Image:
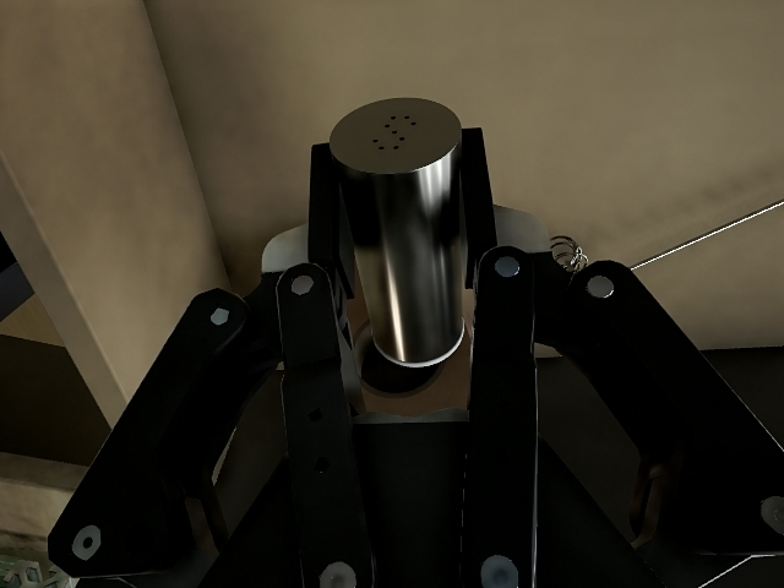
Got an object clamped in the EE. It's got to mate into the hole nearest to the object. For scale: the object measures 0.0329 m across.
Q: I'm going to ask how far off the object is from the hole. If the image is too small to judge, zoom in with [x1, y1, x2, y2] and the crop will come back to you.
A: [220, 40, 630, 450]
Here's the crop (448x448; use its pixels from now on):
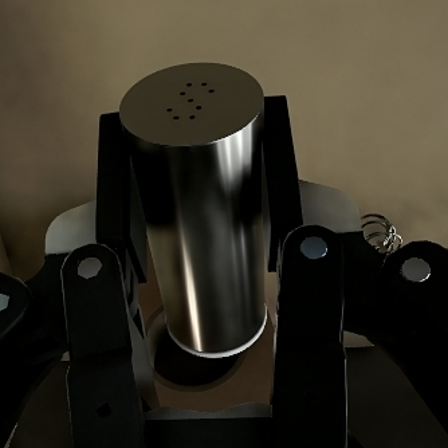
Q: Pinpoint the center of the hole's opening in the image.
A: (193, 340)
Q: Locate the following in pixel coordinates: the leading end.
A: (215, 315)
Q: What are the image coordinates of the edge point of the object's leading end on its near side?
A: (225, 357)
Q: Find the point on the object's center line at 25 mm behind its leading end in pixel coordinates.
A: (209, 265)
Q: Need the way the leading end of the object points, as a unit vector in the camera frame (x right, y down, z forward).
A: [0.11, 0.64, 0.76]
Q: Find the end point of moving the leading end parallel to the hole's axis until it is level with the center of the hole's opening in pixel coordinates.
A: (219, 337)
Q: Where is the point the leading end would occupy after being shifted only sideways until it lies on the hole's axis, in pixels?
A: (187, 318)
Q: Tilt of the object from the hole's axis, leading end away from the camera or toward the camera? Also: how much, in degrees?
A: 6° toward
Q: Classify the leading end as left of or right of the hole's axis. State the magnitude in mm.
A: 9 mm right
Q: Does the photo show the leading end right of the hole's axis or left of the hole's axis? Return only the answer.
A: Right
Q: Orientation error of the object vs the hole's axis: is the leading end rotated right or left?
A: Left
